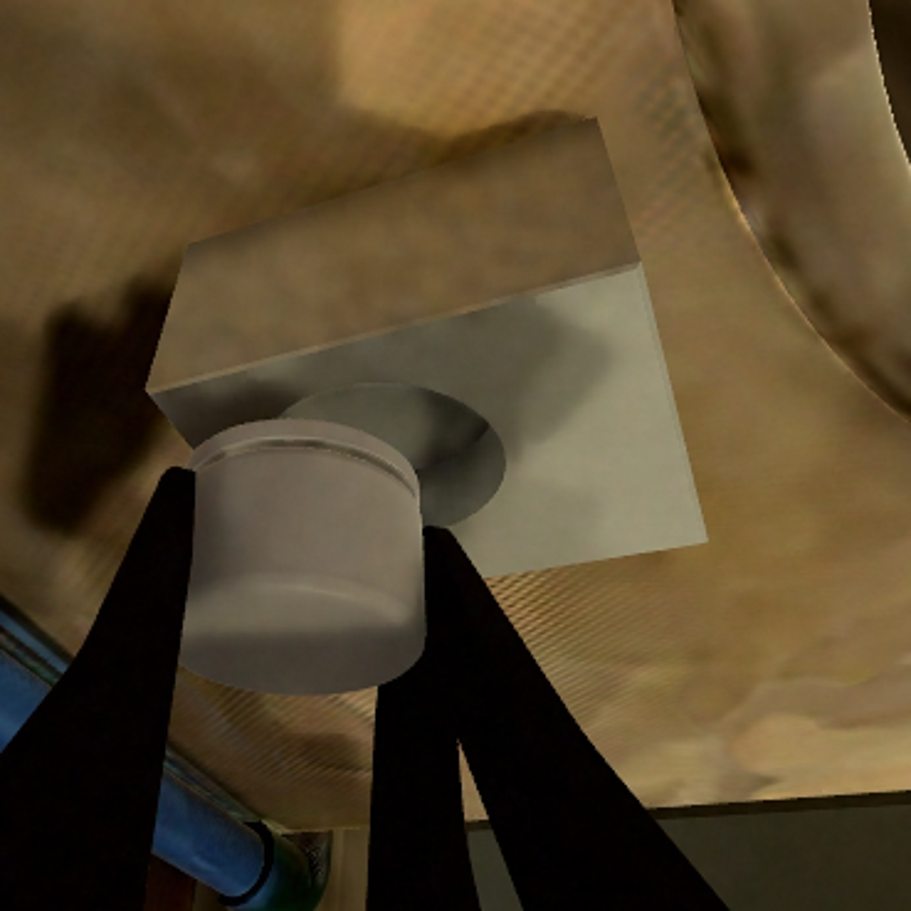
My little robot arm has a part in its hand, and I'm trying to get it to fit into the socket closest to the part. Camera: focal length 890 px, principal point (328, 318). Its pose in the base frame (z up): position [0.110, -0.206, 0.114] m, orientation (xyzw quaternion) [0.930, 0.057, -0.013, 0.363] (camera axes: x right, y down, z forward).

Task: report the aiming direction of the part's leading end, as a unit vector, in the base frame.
[-0.04, 0.08, -1.00]
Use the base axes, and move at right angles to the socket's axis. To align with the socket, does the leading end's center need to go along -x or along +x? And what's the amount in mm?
11.4 mm +x
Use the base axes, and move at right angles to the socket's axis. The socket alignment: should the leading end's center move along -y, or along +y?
-y
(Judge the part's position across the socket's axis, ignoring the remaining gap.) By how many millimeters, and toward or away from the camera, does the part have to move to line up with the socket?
8.0 mm away from the camera.
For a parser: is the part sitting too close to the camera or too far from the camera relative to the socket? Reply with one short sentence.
It is too close to the camera.
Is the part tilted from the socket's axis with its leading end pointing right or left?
left
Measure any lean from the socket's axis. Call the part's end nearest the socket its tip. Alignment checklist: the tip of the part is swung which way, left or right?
left
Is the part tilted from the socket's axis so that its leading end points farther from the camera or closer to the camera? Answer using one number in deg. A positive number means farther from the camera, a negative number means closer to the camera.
-5
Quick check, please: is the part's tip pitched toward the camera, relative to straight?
Yes
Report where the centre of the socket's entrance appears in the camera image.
(381, 466)
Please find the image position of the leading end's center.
(300, 487)
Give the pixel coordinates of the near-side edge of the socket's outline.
(391, 382)
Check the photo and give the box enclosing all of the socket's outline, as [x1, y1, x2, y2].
[260, 382, 505, 537]
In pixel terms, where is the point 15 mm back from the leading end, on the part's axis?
(293, 596)
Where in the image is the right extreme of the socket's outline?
(504, 475)
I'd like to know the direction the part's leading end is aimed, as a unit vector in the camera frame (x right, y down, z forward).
[0.04, -0.73, 0.68]
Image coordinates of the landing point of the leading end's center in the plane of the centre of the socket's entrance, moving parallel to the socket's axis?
(307, 425)
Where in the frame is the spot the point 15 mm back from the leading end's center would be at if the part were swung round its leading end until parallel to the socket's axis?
(289, 591)
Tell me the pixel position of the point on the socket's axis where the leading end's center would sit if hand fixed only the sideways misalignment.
(380, 528)
